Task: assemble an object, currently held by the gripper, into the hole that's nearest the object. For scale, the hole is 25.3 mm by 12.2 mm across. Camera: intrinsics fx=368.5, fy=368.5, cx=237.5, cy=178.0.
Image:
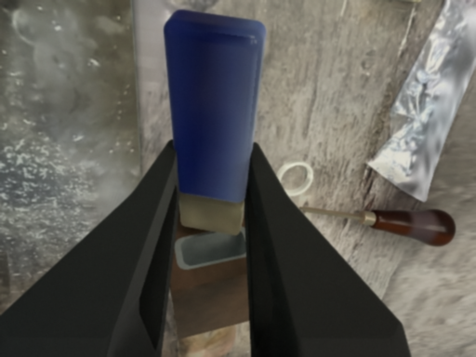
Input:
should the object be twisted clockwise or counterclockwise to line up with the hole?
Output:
counterclockwise
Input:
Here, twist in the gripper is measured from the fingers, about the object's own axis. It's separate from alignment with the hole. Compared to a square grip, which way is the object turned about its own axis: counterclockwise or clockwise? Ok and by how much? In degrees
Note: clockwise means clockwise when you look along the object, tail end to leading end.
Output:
Clockwise, 10°
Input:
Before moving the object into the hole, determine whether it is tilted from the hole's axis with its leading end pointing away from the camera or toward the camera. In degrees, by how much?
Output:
Toward, 1°
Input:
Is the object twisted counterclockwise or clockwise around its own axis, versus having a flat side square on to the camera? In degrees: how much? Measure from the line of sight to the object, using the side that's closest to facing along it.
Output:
Clockwise, 10°
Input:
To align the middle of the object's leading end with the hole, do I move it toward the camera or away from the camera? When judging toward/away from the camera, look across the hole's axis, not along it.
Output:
Toward
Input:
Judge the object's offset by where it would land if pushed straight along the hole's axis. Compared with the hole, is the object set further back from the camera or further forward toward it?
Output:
Further back
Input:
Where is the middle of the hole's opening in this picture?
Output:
(214, 246)
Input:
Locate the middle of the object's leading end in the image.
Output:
(212, 221)
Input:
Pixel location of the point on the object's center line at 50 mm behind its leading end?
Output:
(216, 119)
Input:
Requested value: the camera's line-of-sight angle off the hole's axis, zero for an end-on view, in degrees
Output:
32°
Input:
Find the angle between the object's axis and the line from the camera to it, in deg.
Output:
37°
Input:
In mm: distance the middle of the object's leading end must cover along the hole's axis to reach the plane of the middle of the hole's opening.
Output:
5.6 mm
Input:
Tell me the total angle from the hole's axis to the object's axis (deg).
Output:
1°
